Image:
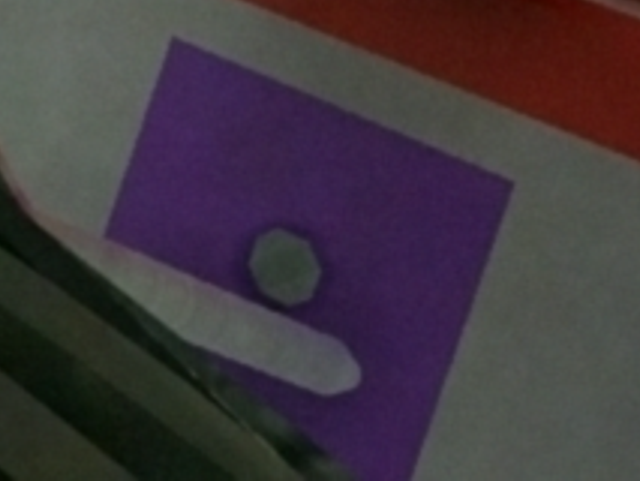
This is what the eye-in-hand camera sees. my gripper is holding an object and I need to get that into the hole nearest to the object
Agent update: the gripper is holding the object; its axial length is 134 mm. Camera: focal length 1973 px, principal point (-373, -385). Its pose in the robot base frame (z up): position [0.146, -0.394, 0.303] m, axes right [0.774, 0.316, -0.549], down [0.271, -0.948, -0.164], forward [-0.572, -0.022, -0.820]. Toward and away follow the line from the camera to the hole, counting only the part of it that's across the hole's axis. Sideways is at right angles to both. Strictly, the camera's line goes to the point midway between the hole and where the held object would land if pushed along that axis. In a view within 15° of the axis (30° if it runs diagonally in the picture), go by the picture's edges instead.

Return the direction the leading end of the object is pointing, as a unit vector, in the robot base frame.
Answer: [0.31, -0.20, -0.93]
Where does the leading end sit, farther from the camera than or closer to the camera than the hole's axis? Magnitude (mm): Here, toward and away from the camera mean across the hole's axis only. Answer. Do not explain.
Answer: 2.6 mm closer
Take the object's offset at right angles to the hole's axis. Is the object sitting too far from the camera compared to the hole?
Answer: No
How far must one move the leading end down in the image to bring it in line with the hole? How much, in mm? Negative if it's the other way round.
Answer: -10.6
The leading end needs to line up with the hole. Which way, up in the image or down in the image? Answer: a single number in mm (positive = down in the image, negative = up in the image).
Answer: -10.6
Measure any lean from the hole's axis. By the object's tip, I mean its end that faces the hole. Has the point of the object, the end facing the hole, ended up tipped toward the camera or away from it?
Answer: Toward the camera
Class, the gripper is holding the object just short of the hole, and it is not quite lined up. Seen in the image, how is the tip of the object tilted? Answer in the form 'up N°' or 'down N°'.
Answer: down 21°
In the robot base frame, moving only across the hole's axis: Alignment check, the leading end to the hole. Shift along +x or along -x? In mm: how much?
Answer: 9.9 mm -x
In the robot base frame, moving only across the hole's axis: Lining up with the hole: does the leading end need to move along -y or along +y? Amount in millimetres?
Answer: 4.7 mm +y
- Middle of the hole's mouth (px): (277, 270)
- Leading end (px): (347, 374)
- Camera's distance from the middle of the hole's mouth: 21.2 cm
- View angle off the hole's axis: 17 deg
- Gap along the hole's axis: 5.5 mm
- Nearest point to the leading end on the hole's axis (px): (261, 276)
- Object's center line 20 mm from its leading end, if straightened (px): (287, 410)
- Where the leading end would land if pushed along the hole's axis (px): (362, 365)
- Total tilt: 22 deg
